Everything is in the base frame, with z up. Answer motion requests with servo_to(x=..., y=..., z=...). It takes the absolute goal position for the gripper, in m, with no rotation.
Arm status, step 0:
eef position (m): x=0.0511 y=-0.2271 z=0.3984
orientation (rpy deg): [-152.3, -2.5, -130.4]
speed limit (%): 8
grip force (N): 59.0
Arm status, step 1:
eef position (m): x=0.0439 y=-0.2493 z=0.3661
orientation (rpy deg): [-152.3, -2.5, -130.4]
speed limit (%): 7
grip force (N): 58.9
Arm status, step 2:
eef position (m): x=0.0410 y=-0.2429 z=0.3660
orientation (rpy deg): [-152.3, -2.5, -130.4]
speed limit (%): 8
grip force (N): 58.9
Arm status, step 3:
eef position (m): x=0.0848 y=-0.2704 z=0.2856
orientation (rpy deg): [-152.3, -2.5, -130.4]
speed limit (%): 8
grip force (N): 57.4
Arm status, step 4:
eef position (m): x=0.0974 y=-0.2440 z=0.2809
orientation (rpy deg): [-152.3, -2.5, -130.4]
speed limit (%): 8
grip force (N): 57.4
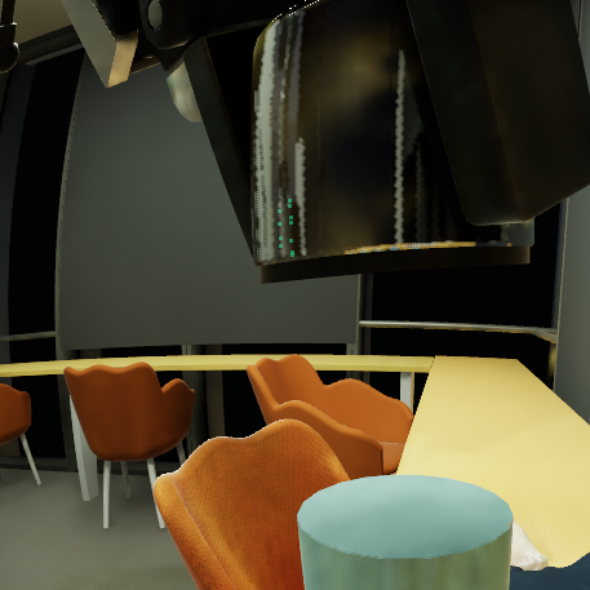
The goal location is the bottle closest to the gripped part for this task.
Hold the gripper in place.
servo_to(x=0.0974, y=-0.2440, z=0.2809)
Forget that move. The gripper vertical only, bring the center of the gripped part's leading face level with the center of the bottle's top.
servo_to(x=0.0974, y=-0.2440, z=0.2471)
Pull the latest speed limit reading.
8%
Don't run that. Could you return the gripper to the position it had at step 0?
servo_to(x=0.0511, y=-0.2271, z=0.3984)
